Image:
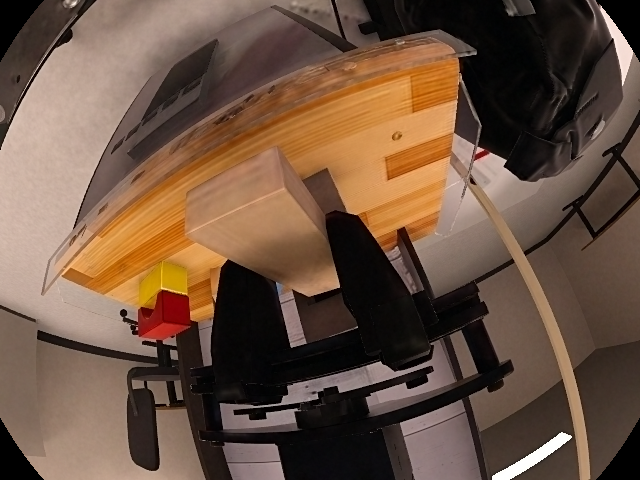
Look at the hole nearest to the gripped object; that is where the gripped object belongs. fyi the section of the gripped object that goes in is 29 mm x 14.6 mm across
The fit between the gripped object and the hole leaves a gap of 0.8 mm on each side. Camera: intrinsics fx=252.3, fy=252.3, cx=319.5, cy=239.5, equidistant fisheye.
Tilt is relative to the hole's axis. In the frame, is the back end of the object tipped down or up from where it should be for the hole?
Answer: down

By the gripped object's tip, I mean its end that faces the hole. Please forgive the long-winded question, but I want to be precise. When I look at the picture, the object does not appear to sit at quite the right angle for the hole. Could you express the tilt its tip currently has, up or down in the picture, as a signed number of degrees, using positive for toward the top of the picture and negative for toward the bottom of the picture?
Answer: +4°

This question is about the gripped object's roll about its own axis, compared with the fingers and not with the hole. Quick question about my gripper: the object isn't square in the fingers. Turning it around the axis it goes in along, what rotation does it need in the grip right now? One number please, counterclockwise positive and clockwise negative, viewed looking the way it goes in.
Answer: 3°

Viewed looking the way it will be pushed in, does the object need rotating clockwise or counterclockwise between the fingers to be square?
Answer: counterclockwise

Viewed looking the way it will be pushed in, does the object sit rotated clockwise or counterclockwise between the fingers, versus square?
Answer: clockwise

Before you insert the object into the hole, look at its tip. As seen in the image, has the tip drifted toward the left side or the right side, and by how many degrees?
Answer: The left side, 4 degrees

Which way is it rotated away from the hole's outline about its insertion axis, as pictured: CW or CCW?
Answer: CW

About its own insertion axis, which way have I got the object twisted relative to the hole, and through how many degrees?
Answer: Clockwise, through 5 degrees.

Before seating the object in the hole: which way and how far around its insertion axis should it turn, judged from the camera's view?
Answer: counterclockwise 5°

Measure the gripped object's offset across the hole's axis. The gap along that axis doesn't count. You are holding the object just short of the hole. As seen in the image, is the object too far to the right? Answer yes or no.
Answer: Yes

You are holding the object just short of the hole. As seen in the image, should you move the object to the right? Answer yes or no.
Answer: No

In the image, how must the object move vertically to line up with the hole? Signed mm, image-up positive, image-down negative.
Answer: -2 mm
